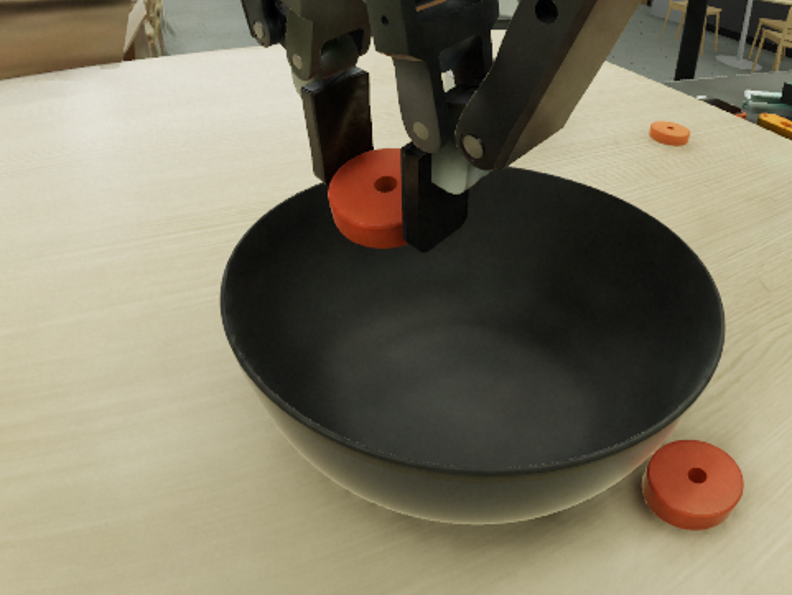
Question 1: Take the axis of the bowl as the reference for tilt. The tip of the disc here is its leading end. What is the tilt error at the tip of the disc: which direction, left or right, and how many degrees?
Right, 6°
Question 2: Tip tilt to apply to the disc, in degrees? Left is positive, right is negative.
+6°
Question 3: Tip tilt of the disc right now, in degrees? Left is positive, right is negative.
-6°
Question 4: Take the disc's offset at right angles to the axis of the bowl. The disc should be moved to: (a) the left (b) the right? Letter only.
b
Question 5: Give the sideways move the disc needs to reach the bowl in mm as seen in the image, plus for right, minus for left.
+29.9 mm
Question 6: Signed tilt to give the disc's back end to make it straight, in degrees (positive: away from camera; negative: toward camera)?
+17°
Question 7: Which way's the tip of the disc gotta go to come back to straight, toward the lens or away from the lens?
Toward
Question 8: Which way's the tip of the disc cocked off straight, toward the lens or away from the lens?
Away
